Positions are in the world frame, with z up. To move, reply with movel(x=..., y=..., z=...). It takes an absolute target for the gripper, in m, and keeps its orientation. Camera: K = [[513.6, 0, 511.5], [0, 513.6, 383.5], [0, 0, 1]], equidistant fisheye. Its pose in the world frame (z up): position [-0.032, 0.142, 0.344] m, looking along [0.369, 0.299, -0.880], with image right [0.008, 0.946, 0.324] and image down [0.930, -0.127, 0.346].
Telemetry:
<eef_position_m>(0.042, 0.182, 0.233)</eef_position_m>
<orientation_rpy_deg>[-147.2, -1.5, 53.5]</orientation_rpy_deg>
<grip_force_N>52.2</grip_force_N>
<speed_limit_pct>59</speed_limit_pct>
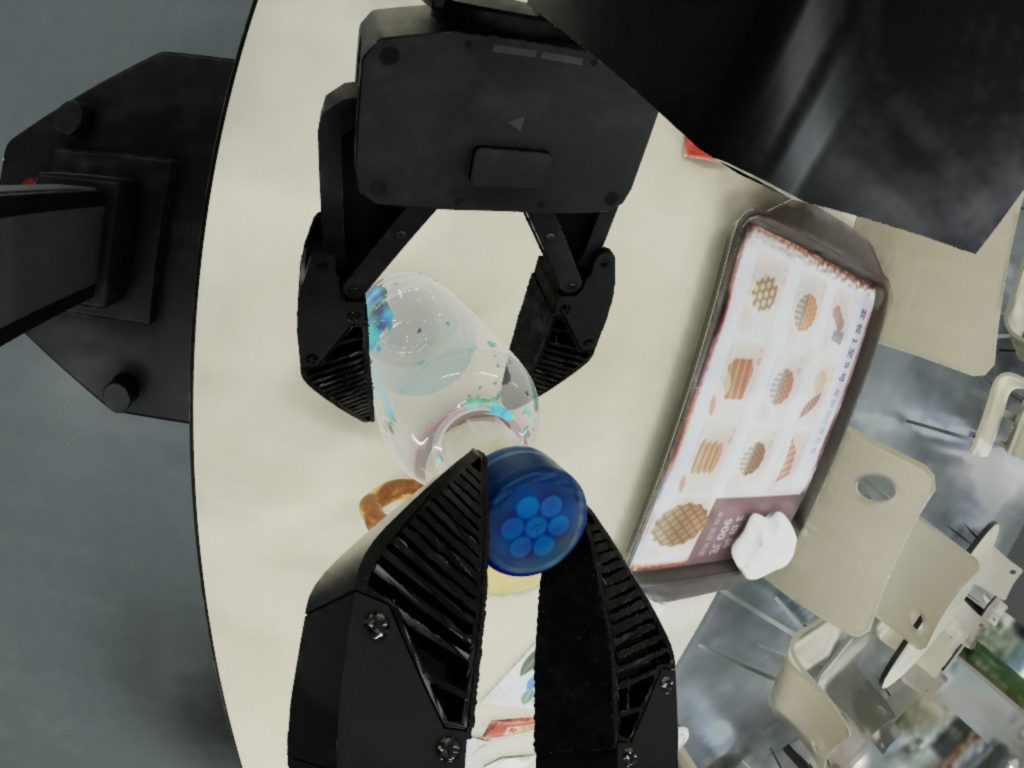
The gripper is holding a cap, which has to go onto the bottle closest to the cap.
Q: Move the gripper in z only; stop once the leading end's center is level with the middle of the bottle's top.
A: movel(x=0.042, y=0.182, z=0.208)
